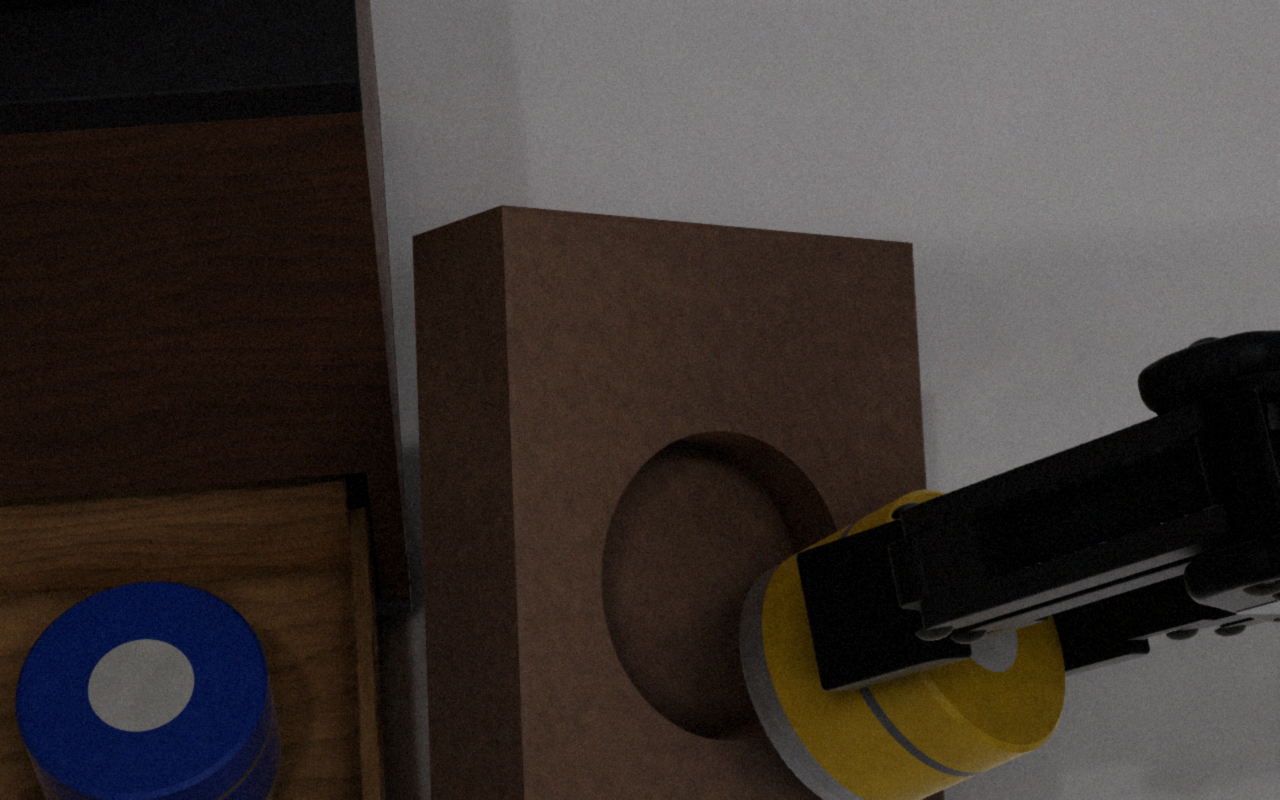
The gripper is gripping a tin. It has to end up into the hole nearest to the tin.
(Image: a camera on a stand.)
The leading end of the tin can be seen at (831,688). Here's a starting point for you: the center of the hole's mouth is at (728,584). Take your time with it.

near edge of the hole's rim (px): (601,590)
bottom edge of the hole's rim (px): (739,740)
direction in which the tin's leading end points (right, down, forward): [-0.69, 0.43, 0.58]
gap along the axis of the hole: 0.83 cm
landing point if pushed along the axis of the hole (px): (794,689)
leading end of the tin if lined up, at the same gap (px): (765,581)

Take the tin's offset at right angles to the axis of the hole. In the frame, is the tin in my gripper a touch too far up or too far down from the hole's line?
down

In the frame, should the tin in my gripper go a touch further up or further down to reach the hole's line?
up

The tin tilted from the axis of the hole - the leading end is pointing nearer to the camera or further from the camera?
nearer

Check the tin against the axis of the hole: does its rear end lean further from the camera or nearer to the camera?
further

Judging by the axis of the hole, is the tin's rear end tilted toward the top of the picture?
yes

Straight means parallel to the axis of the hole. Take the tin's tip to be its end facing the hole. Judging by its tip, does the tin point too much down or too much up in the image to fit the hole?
down

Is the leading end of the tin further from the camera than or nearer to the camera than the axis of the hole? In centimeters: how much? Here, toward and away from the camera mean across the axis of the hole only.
further, 1.05 cm

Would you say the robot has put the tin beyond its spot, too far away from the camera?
Yes
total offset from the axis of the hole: 1.87 cm
